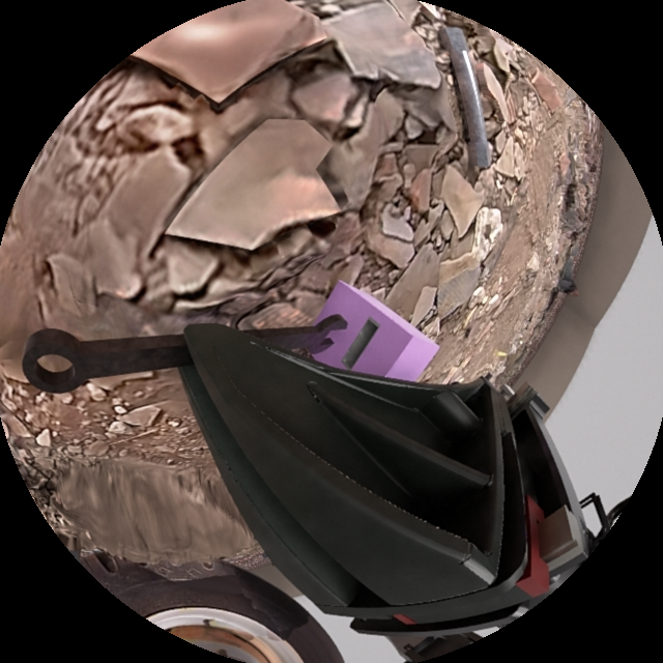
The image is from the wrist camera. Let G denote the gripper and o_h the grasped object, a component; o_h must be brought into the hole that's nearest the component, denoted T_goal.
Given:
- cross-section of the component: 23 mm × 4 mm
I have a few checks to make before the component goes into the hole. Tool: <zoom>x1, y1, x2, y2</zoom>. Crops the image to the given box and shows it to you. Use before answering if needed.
<zoom>180, 210, 380, 410</zoom>
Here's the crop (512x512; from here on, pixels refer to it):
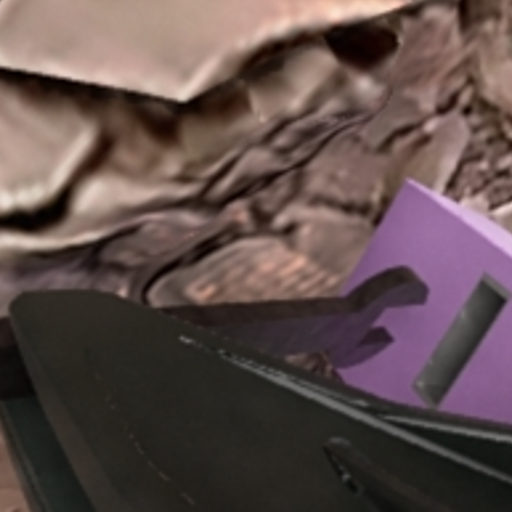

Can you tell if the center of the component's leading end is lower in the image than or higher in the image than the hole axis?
Higher

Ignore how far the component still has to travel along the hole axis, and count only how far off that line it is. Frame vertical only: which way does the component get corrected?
Toward the bottom

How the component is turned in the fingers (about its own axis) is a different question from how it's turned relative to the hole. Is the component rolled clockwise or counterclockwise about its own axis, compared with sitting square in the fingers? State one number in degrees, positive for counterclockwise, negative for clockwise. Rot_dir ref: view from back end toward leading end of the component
-4.9

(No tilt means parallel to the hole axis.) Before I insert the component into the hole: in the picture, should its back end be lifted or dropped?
Lifted

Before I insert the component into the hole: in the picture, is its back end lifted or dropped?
Dropped

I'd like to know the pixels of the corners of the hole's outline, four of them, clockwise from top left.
(481, 278), (507, 300), (437, 406), (415, 382)

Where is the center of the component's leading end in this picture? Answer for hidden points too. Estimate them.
(403, 315)

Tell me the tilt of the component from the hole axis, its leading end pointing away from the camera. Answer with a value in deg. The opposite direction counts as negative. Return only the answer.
14.8

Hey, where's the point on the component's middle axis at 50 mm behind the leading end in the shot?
(202, 338)

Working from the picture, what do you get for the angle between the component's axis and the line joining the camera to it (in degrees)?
32.7°

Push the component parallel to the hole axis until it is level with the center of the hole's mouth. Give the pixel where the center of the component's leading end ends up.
(452, 328)

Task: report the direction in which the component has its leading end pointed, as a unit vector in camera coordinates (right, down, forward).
[0.56, -0.05, 0.83]

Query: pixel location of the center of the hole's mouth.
(459, 343)

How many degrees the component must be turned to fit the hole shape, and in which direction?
11.0° counterclockwise

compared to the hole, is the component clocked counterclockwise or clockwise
clockwise

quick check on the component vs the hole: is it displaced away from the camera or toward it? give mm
away from the camera, 3.0 mm

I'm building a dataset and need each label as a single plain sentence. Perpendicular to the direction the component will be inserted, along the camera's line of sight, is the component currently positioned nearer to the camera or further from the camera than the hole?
It is positioned further from the camera.

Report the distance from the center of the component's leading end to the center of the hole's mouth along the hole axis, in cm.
1.52 cm

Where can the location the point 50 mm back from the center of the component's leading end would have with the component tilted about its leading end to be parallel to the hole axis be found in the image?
(170, 252)

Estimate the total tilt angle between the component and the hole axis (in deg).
18.8°
